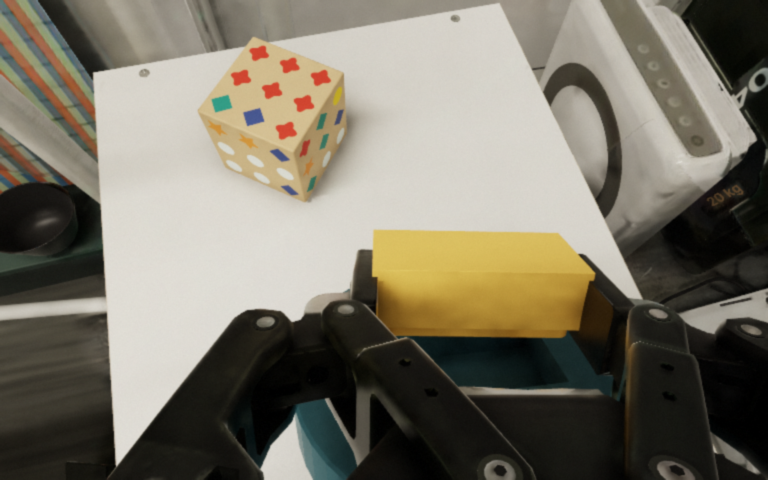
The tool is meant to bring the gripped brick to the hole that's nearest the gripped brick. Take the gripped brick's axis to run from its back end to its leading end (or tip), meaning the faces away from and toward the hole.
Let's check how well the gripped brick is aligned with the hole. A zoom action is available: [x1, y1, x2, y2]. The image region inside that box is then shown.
[270, 80, 670, 480]
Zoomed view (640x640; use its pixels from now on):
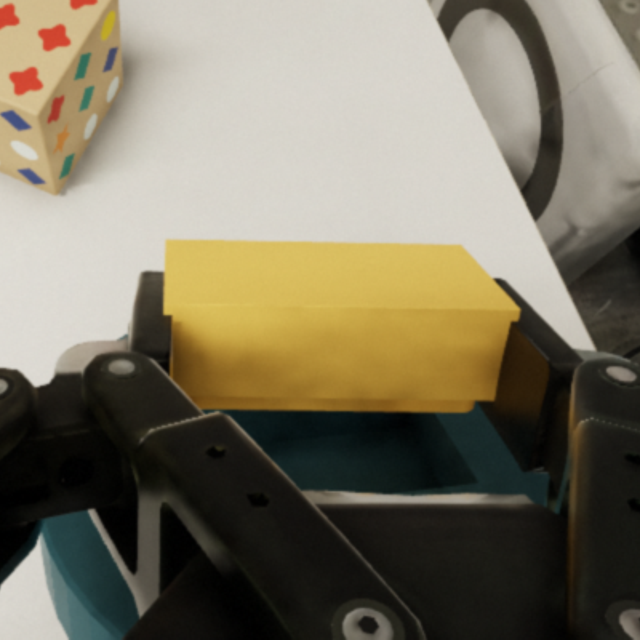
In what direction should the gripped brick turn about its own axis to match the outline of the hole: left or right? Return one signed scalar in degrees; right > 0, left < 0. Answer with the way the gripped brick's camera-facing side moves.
8
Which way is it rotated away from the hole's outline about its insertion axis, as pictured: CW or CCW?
CW
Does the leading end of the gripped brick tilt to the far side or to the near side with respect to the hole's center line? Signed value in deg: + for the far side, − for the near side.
-8
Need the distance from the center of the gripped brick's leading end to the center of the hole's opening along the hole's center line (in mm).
21.9
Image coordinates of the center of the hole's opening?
[309, 445]
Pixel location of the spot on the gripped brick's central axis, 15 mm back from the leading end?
[323, 311]
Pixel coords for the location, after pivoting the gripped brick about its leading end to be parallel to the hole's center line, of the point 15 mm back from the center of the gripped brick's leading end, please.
[323, 317]
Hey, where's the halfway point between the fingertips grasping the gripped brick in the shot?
[312, 303]
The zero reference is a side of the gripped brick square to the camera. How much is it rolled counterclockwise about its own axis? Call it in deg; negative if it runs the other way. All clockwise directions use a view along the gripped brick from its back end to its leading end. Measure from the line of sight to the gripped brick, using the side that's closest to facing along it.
13
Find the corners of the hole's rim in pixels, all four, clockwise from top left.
[156, 411], [416, 384], [478, 482], [177, 520]
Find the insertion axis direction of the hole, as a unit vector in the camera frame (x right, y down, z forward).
[0.00, 0.86, 0.51]
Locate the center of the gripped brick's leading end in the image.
[316, 376]
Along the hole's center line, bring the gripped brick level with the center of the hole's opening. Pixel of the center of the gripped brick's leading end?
[308, 452]
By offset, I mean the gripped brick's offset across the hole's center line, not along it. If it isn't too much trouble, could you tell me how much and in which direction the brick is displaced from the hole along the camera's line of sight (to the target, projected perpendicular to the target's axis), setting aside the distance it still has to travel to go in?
2.5 mm toward the camera
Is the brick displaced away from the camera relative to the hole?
No
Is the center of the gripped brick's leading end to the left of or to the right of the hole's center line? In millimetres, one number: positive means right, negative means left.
0.0
